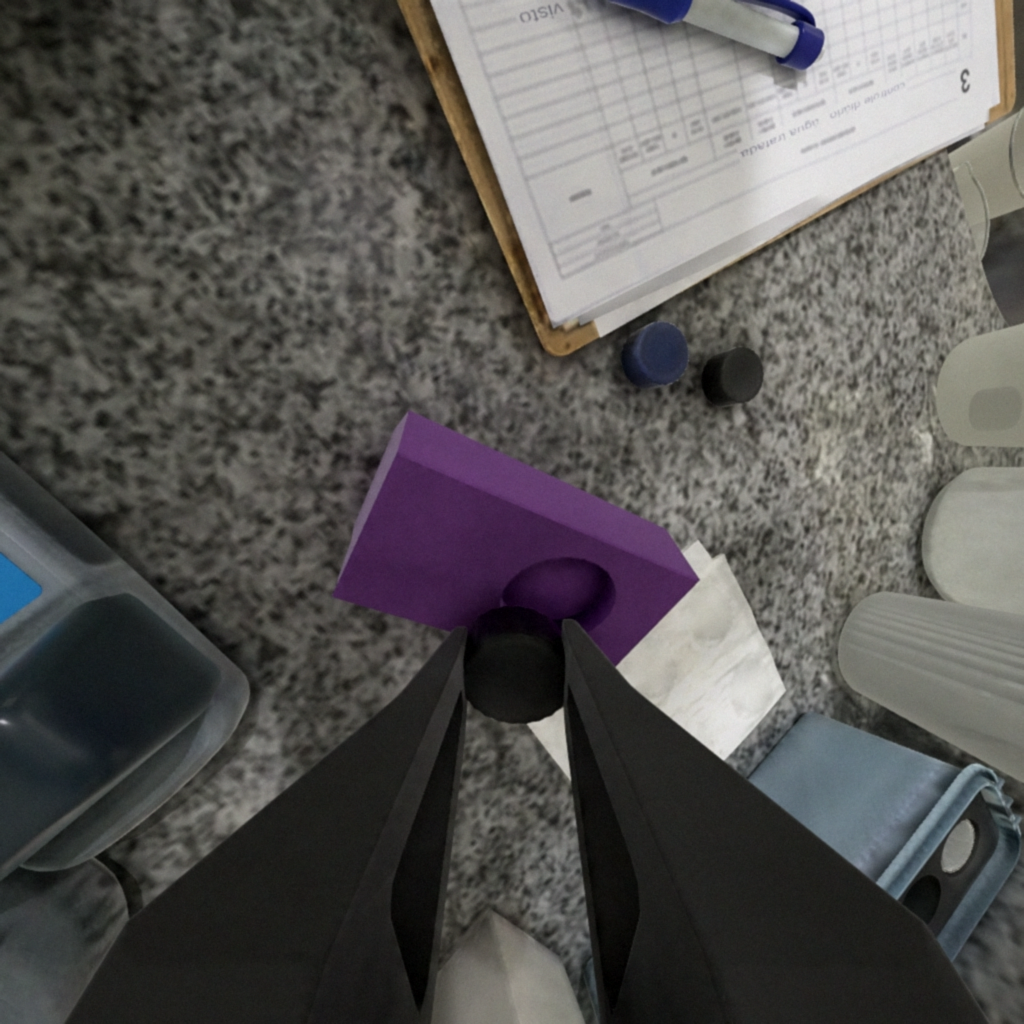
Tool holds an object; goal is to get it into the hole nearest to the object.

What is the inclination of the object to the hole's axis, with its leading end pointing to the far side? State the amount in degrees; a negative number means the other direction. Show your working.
If it were straight, the object would be seen about 51° from end-on
It's seen about 37° from end-on
Its rear end leans 51 - 37 = 14° to the near side, so its leading end points to the far side
Final answer: 14
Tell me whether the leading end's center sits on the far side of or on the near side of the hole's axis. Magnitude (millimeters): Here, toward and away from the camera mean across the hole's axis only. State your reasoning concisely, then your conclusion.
Leading end at (514, 647), hole at (558, 601)
Gap along the axis ≈ 7.7 mm
Pushed straight in, it lands at (511, 625)
Its miss has a component of 14.2 px to the far side
Scale that way ≈ 2.6 px/mm
Offset = 14.2 / 2.6 = 5.5 mm
Final answer: 5.5 mm to the far side
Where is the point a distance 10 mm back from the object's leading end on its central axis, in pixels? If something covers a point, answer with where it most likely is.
(514, 674)
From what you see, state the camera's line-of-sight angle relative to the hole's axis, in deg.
46
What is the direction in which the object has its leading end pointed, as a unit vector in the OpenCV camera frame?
[0.00, -0.34, 0.94]
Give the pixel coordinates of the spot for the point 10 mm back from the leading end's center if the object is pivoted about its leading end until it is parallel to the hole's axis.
(518, 681)
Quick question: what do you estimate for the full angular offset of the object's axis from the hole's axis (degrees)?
15
